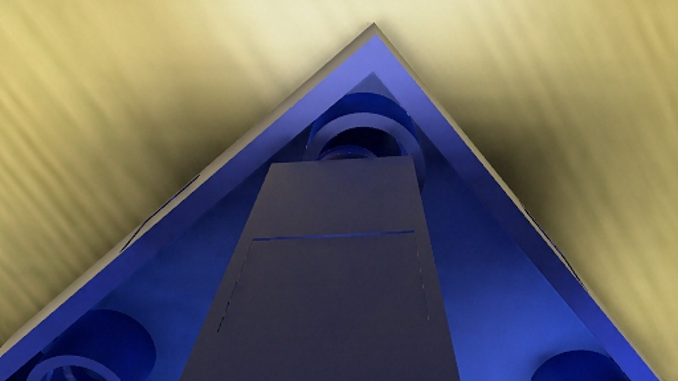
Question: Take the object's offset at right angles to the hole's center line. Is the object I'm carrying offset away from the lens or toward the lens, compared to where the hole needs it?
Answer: It's offset away from the lens.
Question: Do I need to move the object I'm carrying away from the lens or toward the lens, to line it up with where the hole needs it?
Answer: I need to move it toward the lens.
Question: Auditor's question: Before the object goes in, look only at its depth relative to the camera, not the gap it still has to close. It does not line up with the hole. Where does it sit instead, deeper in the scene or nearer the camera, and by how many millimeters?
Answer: Deeper in the scene, 2.1 mm
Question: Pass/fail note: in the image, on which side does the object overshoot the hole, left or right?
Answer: Left
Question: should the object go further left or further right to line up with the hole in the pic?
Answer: further right
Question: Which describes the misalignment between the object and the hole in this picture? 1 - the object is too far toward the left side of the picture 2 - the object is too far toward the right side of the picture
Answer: 1
